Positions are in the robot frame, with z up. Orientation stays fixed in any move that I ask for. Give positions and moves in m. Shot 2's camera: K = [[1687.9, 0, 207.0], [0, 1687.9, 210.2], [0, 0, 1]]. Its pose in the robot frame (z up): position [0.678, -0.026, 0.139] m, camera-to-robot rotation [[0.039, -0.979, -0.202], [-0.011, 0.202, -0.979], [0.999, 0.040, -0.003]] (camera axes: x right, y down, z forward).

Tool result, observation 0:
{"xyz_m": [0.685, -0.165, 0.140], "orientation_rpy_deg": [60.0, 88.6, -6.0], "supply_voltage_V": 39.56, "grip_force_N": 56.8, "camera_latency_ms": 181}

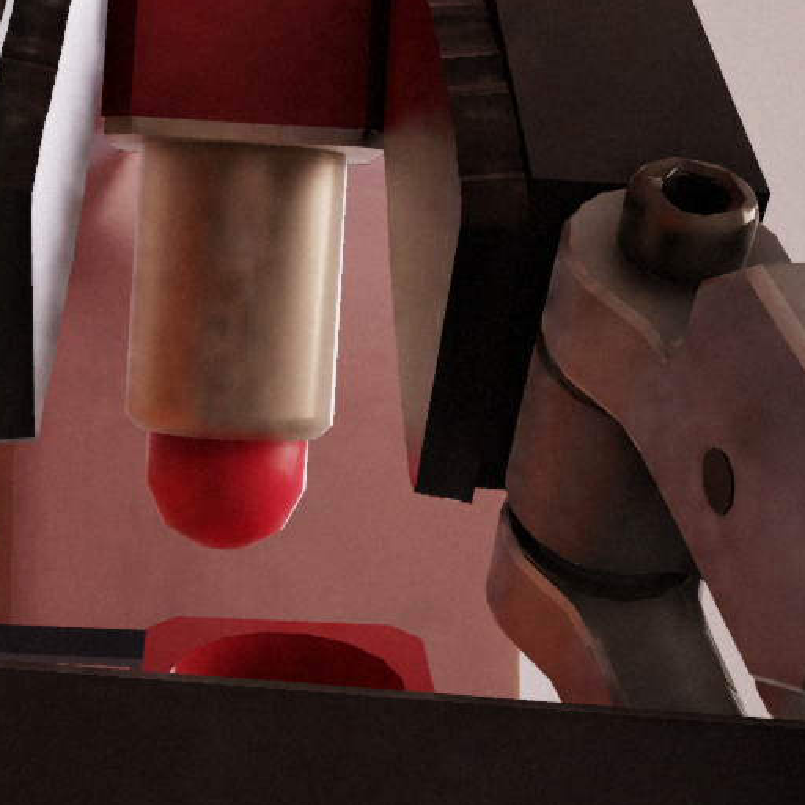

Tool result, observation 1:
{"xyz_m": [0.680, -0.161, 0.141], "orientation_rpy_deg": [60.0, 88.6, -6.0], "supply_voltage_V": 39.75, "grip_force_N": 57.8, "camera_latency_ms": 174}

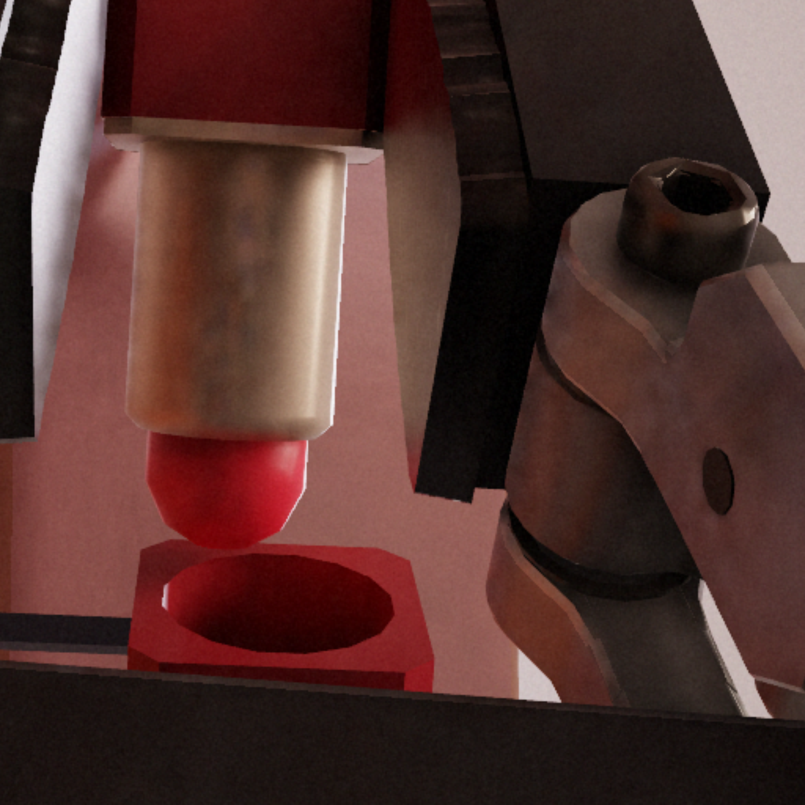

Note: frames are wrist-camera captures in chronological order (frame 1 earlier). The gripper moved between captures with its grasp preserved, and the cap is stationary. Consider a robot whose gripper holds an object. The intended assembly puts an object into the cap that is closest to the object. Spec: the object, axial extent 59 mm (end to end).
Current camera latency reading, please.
174 ms
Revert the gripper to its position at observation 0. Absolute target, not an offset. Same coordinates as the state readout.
[0.685, -0.165, 0.140]
